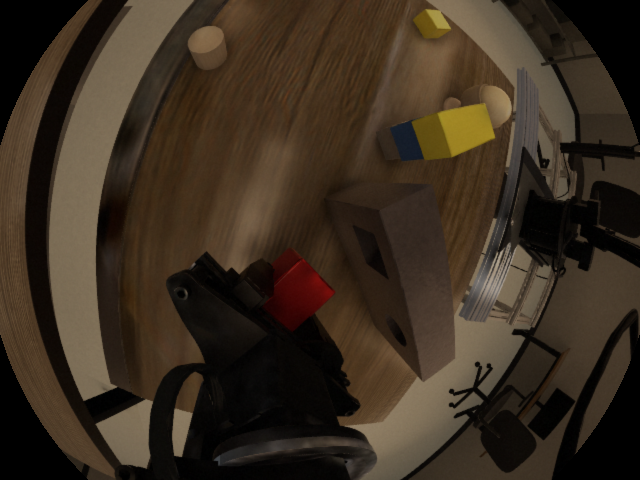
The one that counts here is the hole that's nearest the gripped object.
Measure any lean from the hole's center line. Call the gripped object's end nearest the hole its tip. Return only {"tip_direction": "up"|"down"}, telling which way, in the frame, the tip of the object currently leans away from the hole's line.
{"tip_direction": "up"}
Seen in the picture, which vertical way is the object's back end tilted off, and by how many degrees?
Down, 17°
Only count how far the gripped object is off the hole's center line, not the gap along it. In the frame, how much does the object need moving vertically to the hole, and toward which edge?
7.0 mm, toward the bottom edge
